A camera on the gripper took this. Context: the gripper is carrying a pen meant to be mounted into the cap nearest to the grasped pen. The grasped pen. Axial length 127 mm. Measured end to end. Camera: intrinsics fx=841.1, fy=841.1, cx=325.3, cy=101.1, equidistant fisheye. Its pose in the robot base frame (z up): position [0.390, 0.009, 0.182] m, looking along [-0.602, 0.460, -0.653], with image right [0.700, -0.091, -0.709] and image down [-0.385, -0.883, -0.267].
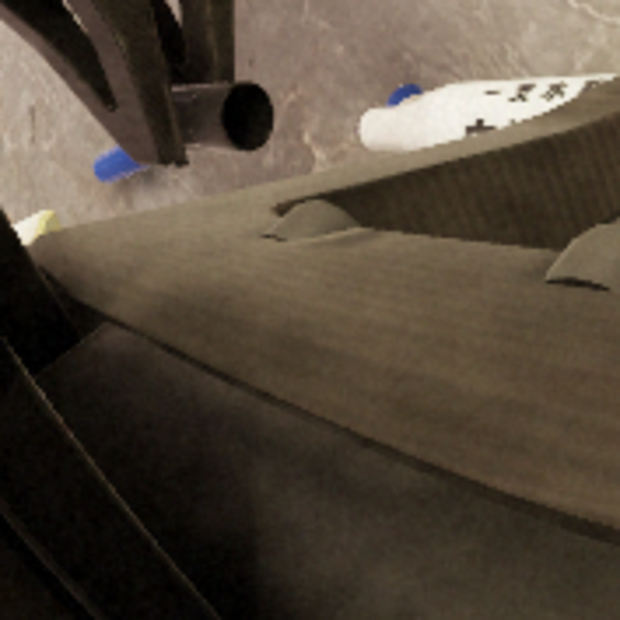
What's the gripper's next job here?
Swing the pen's back end 7° away from the camera, pivoting on its leading end. Move the pen 2.5 mm up in the image and 2.9 mm away from the camera. Then guide it straight in.
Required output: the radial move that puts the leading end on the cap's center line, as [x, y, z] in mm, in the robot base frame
[1.1, 2.9, -2.2]
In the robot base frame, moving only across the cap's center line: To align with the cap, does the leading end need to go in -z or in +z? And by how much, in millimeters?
-z, 2.2 mm
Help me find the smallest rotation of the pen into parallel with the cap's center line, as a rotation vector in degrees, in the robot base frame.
[3, 7, 2]
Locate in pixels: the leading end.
(356, 129)
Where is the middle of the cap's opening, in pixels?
(247, 116)
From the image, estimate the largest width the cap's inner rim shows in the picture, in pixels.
62 px
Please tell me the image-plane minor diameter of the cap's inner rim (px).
48 px
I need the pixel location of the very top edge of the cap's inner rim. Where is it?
(247, 85)
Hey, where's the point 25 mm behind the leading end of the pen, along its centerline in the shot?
(464, 129)
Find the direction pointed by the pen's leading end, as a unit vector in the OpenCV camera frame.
[-0.60, 0.02, 0.80]
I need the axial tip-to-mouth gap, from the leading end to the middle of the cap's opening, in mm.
32.3 mm
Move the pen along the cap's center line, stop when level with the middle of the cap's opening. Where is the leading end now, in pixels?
(236, 129)
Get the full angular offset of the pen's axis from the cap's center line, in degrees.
7°
